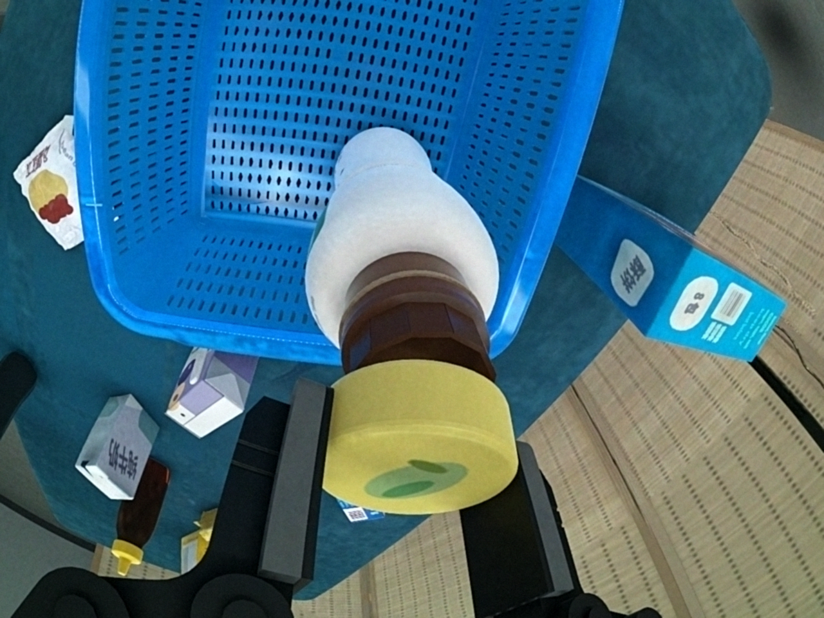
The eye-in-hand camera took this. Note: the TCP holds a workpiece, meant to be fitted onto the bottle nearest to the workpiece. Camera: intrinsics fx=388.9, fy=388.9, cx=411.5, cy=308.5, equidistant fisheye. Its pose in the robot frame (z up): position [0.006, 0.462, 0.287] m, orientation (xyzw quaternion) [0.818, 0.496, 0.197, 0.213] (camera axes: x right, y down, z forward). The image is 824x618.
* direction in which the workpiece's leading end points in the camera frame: [0.00, -0.65, 0.76]
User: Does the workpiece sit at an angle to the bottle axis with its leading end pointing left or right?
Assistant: right
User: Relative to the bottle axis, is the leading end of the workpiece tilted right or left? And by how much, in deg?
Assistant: 7 deg right
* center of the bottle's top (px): (423, 391)
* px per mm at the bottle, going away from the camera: 3.0
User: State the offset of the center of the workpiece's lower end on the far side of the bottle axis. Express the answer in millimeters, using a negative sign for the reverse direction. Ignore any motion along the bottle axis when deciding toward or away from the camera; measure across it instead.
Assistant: -0.5
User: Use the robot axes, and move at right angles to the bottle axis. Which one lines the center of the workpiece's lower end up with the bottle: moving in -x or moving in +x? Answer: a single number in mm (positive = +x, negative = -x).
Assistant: 1.5
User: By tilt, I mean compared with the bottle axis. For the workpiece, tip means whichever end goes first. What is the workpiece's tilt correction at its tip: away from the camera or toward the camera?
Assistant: The tip needs 6° away from the camera.
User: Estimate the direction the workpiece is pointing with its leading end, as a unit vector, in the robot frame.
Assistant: [-0.06, 0.16, -0.99]
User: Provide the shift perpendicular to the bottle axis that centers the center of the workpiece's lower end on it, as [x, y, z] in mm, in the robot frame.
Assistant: [1.5, 2.8, 0.0]
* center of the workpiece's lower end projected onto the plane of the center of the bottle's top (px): (409, 391)
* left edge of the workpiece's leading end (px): (323, 422)
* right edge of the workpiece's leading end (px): (507, 411)
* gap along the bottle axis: 8.3 mm
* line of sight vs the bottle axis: 46 deg
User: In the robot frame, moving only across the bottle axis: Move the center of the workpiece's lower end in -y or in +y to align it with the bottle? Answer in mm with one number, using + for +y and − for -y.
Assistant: 2.8
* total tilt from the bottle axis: 10 deg
